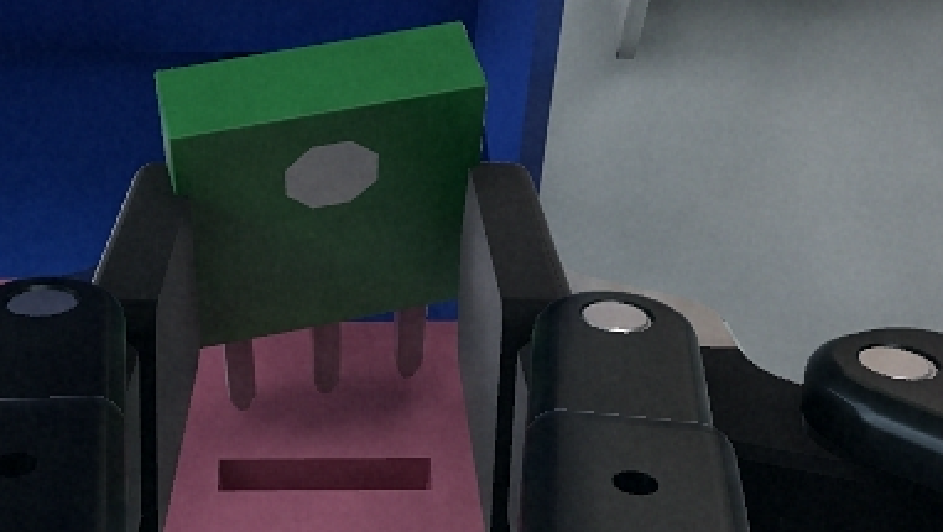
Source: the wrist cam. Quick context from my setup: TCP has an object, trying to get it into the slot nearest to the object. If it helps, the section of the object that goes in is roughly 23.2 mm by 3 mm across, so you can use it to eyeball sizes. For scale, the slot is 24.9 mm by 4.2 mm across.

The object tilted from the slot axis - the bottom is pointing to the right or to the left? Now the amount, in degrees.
Right, 1°
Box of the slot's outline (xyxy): [218, 457, 431, 492]
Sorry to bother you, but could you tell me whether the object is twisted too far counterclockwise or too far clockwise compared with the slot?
Counterclockwise
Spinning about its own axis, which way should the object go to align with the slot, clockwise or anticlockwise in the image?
It should go clockwise.
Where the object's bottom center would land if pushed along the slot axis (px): (325, 400)
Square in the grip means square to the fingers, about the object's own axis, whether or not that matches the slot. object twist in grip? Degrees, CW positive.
-14°
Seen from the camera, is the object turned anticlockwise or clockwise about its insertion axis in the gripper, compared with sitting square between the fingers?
Anticlockwise
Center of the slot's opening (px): (325, 474)
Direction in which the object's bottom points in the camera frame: [0.01, 0.69, 0.73]
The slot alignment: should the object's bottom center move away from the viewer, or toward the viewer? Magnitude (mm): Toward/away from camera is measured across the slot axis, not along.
Toward, 9.5 mm
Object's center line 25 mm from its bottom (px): (323, 264)
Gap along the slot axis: 2.7 mm
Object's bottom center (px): (325, 390)
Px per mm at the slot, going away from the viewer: 8.0
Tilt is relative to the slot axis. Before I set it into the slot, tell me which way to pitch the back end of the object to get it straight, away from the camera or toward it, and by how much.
Toward the camera by 3°
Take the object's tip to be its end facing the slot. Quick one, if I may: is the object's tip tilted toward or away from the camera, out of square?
Toward
